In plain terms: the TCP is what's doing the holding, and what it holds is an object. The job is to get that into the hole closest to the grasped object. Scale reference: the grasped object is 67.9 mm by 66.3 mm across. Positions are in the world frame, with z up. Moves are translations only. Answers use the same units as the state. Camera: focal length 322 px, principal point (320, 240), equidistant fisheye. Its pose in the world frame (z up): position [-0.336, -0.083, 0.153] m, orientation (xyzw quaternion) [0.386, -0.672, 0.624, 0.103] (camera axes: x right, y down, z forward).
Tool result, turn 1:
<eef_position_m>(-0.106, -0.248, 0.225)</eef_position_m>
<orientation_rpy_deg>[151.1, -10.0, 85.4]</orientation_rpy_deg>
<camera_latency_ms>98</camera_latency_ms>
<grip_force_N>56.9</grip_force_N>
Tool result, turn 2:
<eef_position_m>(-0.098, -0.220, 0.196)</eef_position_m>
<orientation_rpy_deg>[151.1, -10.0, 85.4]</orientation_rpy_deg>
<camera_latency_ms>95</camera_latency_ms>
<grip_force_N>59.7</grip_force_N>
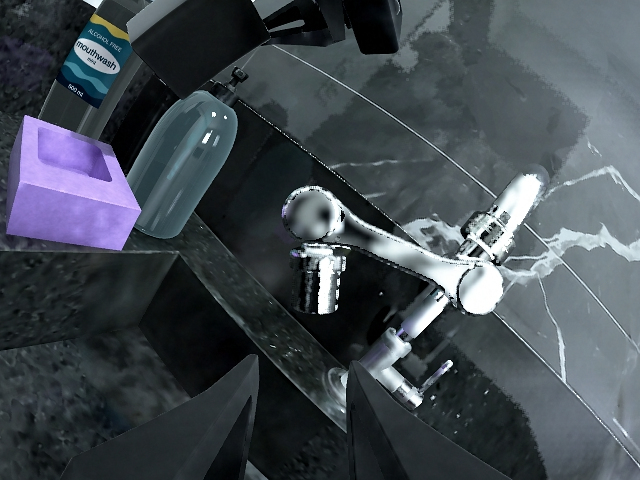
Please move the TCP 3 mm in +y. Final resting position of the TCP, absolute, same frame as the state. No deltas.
(-0.098, -0.217, 0.196)

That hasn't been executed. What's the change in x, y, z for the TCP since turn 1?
(0.008, 0.028, -0.029)
